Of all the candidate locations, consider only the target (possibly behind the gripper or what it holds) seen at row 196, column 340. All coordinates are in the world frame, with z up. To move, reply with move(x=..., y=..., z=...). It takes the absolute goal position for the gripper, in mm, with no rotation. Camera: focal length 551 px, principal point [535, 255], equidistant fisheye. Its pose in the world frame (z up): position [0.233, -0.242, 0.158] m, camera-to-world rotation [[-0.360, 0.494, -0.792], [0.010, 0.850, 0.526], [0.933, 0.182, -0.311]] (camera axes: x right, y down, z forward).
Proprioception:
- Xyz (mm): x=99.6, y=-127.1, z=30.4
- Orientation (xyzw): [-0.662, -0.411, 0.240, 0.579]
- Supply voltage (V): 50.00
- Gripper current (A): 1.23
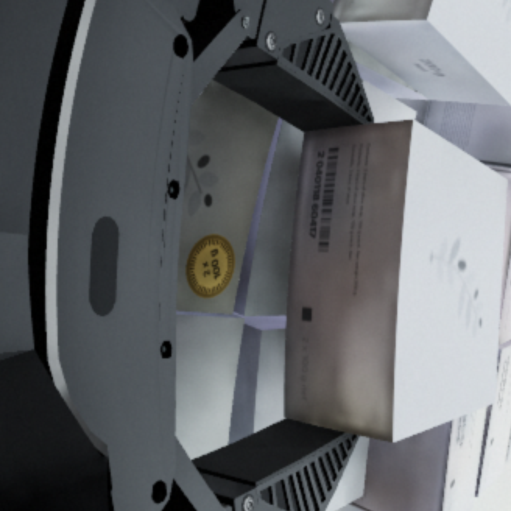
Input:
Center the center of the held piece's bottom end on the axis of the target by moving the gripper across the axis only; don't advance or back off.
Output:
move(x=84.3, y=-156.3, z=30.4)

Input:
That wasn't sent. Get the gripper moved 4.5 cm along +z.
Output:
move(x=99.6, y=-127.1, z=75.4)
